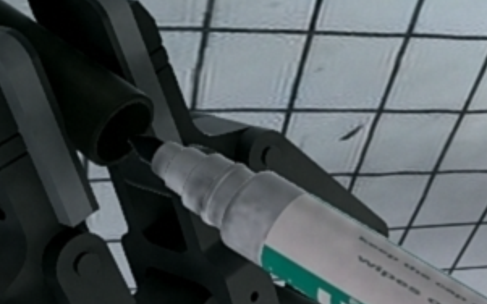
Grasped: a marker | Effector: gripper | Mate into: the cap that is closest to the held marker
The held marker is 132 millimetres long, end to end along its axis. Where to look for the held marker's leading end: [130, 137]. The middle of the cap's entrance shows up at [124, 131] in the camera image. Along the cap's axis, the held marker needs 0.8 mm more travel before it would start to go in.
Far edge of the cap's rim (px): [138, 142]
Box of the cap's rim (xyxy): [97, 102, 150, 160]
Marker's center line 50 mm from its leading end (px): [347, 266]
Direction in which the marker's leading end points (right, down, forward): [-0.85, -0.48, 0.22]
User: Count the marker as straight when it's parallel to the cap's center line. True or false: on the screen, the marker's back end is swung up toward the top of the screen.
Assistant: True
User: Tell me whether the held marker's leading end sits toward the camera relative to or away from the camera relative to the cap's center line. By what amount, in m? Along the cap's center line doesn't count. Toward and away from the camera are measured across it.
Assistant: Away, 0.002 m
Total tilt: 5°
